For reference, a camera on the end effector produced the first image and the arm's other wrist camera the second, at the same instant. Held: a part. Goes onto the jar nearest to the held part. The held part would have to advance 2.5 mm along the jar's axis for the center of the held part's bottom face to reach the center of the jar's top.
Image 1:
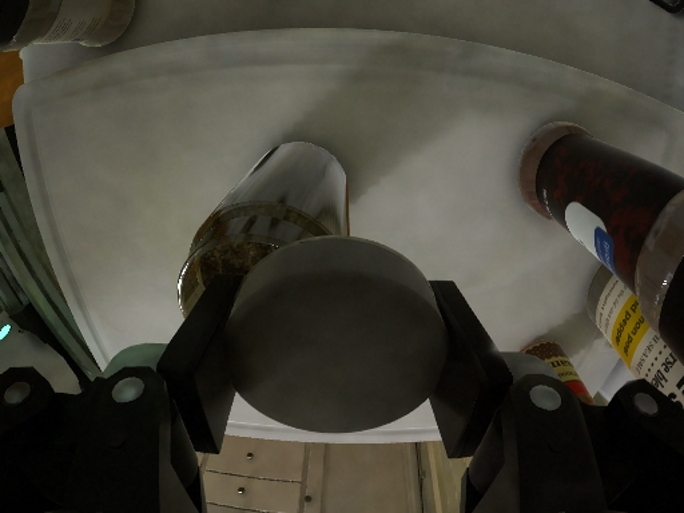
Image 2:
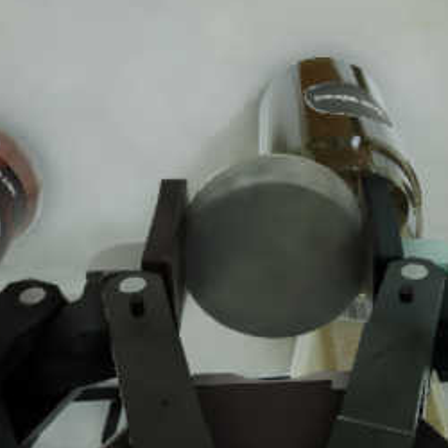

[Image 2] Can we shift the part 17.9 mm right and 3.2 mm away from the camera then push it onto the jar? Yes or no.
Yes. It's already straight, so go ahead.
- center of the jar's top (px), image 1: x=256, y=311
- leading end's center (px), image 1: x=335, y=328
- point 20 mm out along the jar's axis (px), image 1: x=235, y=378
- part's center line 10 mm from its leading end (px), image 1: x=335, y=360
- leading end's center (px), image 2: x=274, y=234
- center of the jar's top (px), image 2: x=346, y=231
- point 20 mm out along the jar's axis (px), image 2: x=354, y=273
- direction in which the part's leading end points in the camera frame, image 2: [-0.01, -0.45, 0.89]
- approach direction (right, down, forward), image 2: [-0.03, -0.42, 0.91]
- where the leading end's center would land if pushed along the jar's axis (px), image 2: x=274, y=230
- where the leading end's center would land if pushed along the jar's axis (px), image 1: x=335, y=320
